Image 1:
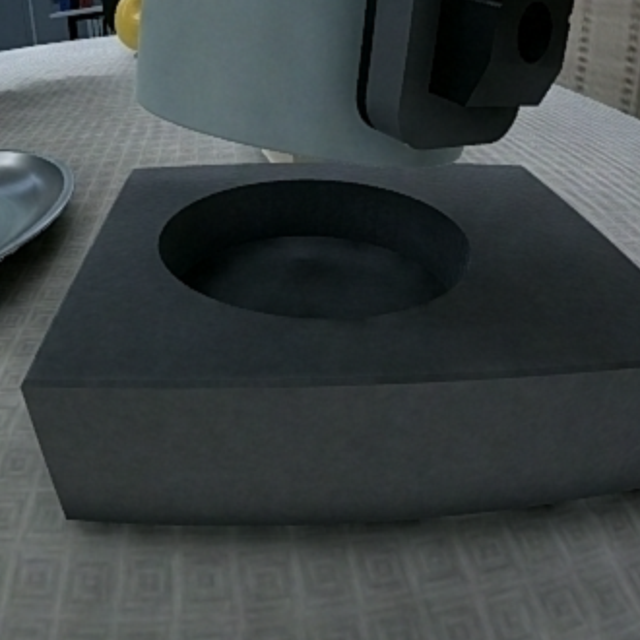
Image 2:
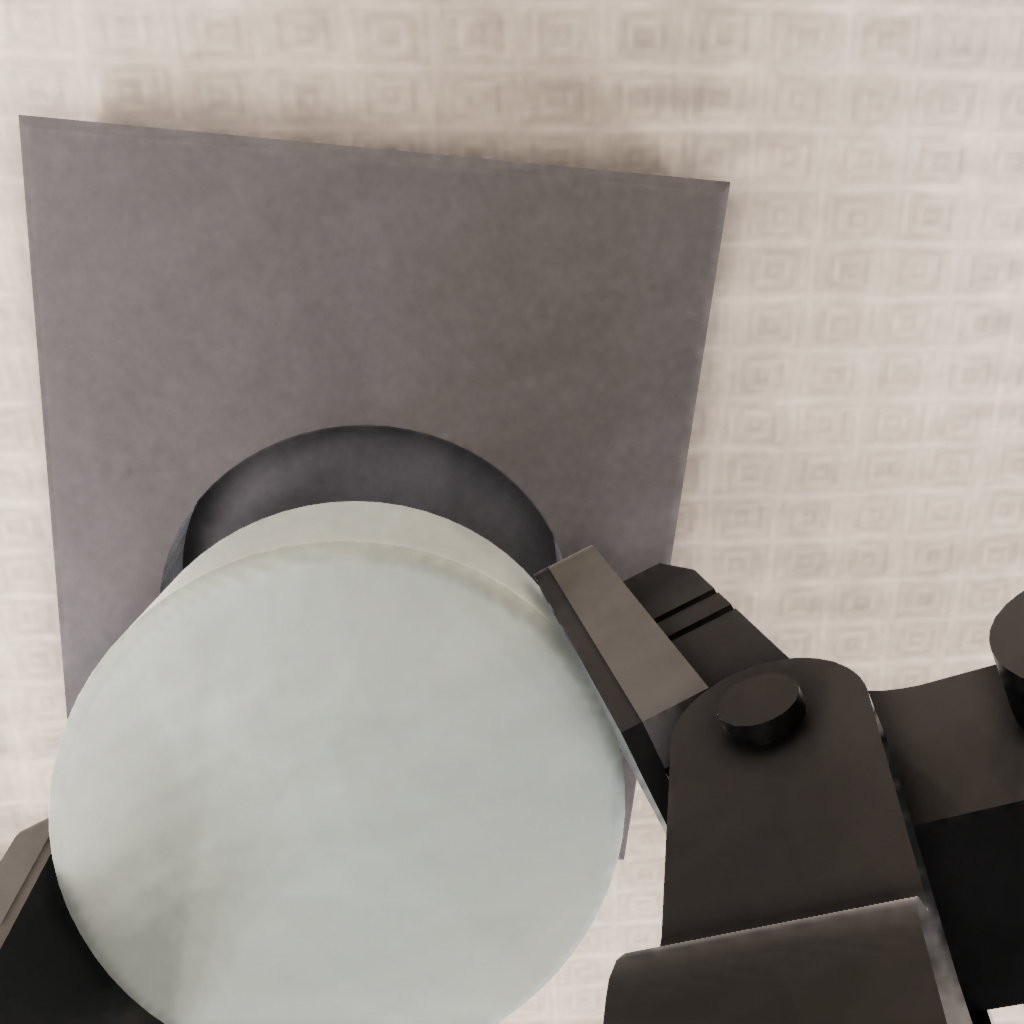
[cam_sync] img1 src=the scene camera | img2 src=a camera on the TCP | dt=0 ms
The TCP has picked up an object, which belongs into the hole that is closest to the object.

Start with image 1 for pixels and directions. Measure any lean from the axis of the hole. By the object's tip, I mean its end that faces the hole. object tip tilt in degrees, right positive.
-10

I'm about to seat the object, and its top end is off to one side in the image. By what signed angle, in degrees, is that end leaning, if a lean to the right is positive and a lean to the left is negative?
10°

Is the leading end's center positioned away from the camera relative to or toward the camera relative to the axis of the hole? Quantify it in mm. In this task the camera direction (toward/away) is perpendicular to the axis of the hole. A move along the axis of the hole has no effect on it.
Away, 0.1 mm

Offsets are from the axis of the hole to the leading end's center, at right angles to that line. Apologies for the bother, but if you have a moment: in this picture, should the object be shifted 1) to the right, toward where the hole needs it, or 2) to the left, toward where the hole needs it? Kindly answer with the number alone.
1
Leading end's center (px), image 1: (300, 111)
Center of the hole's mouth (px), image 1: (315, 232)
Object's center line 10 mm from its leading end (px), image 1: (310, 49)
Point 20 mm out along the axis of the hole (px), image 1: (316, 117)
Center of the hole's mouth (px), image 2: (369, 621)
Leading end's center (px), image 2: (357, 726)
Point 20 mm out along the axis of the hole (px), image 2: (362, 702)
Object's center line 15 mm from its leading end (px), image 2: (350, 788)
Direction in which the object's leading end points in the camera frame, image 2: [-0.11, -0.18, 0.98]
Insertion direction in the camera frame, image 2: [-0.10, -0.35, 0.93]
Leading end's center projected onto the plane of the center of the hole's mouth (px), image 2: (366, 639)
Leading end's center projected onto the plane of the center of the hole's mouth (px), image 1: (300, 231)
